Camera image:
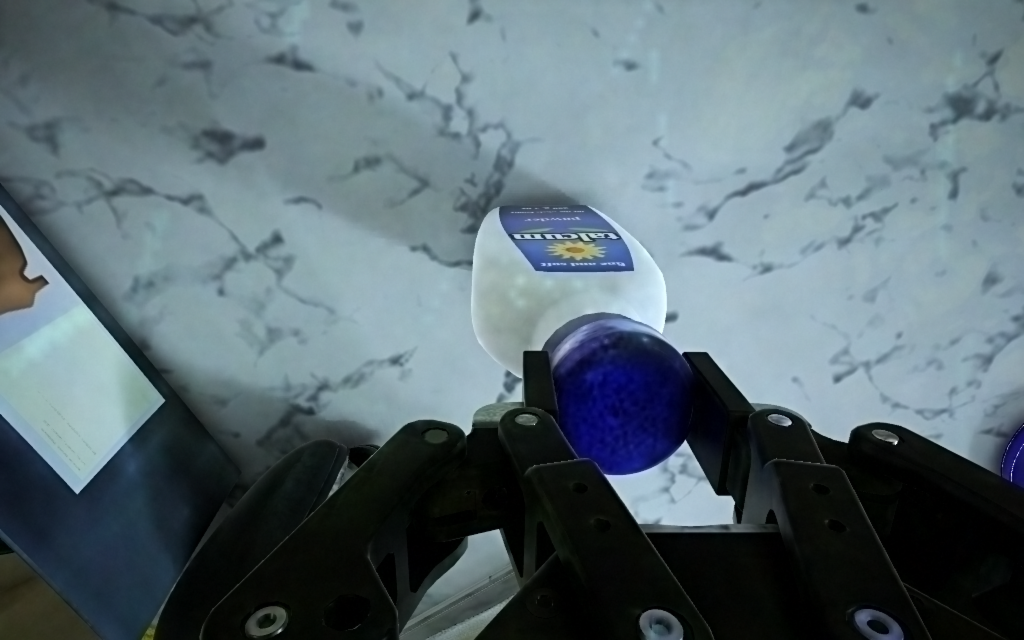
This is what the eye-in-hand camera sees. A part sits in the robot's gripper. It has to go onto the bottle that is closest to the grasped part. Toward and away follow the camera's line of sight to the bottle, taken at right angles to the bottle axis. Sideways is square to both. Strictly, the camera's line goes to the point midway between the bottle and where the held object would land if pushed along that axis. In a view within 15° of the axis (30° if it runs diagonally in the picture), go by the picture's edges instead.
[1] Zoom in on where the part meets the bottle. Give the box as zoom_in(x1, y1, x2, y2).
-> zoom_in(480, 220, 750, 490)
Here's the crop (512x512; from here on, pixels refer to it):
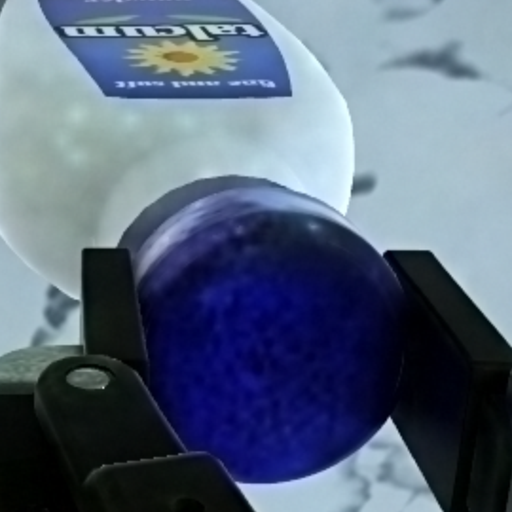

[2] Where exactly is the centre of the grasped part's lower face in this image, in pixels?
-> [251, 315]

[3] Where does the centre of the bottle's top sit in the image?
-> [222, 285]

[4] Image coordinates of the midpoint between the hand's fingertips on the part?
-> [249, 304]

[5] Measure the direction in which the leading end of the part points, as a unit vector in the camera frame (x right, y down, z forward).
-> [-0.02, -0.26, 0.97]

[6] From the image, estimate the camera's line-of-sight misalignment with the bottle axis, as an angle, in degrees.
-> 29°

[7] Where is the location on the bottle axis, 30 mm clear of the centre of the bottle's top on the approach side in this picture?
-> [270, 390]

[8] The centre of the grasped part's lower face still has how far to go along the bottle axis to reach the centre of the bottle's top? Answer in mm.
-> 7.5 mm

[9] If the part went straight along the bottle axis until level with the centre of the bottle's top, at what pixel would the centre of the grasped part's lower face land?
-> [239, 292]

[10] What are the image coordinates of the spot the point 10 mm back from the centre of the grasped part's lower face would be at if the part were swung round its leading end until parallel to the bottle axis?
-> [267, 350]

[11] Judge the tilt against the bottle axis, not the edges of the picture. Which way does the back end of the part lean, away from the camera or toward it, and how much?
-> Toward the camera, 8 degrees.

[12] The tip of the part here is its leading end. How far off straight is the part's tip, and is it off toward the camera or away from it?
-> 8°, away from the camera

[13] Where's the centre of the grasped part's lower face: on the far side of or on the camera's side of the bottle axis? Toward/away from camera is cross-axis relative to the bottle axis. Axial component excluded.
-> far side

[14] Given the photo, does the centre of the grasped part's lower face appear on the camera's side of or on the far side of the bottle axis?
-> far side

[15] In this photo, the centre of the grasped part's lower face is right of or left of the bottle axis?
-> right

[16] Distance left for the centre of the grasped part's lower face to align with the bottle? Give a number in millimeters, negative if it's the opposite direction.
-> 1.9

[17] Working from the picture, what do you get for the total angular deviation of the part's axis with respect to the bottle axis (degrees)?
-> 8°
